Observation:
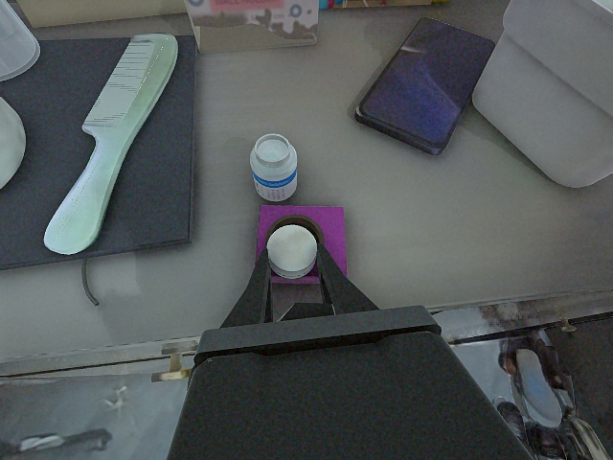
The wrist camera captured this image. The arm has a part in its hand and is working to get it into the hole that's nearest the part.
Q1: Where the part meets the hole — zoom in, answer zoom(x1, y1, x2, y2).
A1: zoom(240, 190, 390, 340)
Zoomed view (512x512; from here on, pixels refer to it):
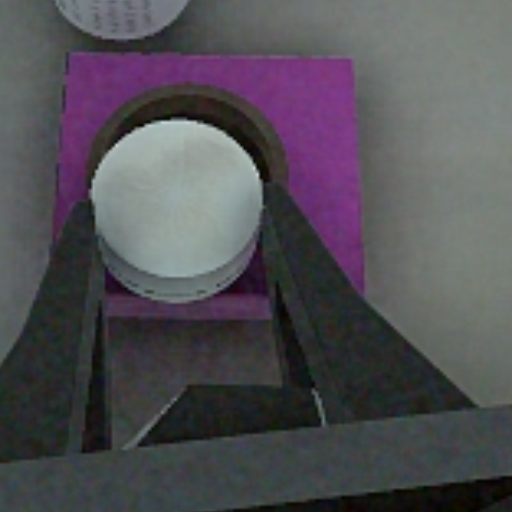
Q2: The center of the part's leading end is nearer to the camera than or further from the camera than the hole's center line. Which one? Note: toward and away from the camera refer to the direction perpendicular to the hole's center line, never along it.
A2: Nearer
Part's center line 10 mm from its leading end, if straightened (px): (175, 199)
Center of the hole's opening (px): (187, 171)
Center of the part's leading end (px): (176, 221)
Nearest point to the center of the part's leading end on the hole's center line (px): (187, 159)
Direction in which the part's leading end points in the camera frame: [-0.06, 0.42, 0.91]
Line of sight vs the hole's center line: 23°
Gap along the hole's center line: 0.52 cm
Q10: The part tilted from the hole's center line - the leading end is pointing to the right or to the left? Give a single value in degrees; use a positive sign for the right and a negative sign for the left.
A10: -1
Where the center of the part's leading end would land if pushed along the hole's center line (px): (177, 232)
